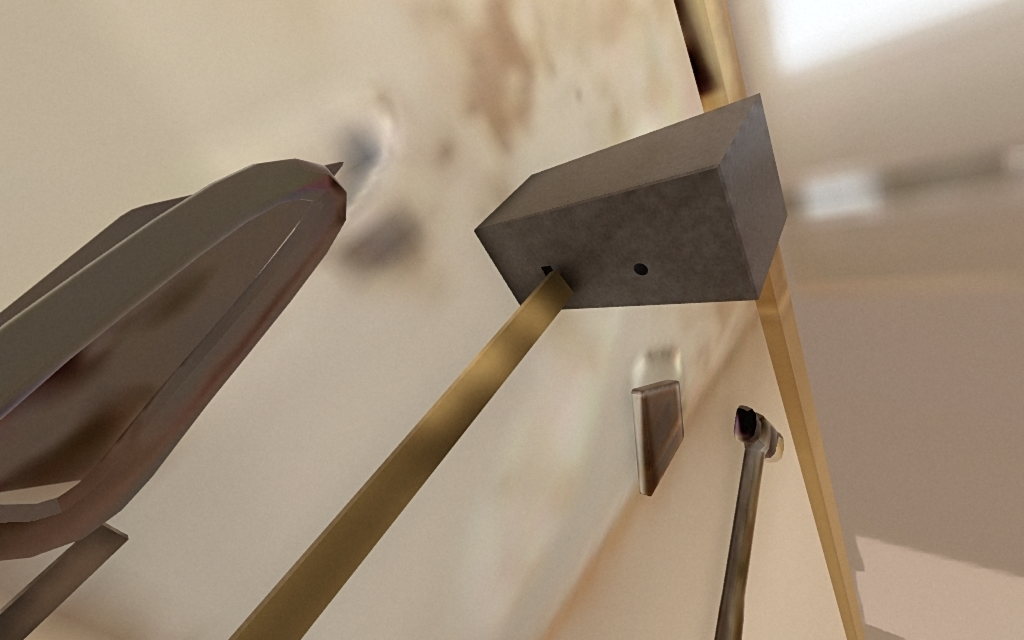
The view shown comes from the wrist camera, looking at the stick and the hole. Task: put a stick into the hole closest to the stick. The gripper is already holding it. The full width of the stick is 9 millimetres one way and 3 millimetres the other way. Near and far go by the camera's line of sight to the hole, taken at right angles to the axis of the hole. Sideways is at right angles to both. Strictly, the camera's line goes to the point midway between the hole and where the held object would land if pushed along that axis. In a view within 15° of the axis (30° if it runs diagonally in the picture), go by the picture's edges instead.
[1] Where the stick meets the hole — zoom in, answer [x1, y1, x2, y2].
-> [490, 260, 600, 370]
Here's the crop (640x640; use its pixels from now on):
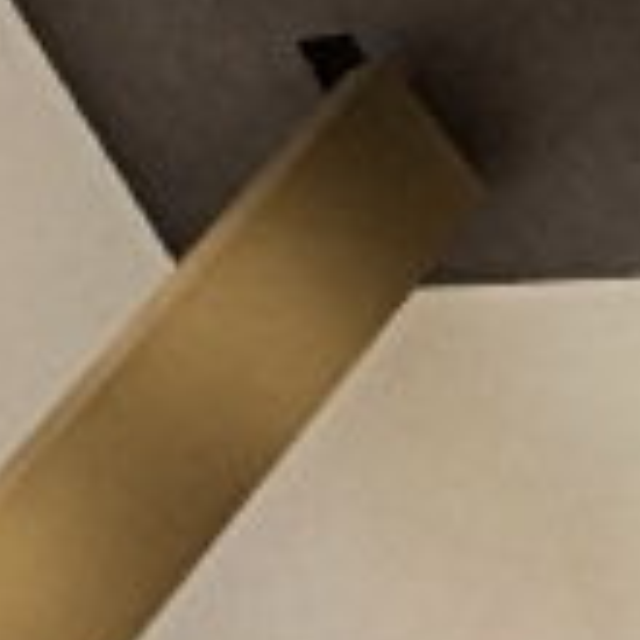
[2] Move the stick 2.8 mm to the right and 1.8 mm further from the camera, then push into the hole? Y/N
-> No. That move goes the wrong way. Swing the stick's back end 2° to the right, pivoting on its leading end. Twist it 13° clockwise, as seen from its back end. Shift the stick 2.8 mm to the left and 1.8 mm further from the camera. Then slide it straight in.
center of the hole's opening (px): [365, 113]
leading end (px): [419, 133]
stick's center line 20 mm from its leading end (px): [203, 391]
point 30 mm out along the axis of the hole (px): [46, 523]
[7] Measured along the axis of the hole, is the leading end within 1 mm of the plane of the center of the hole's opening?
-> yes
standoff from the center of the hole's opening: 0.4 mm
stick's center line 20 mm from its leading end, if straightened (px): [218, 399]
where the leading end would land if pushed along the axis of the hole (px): [422, 128]
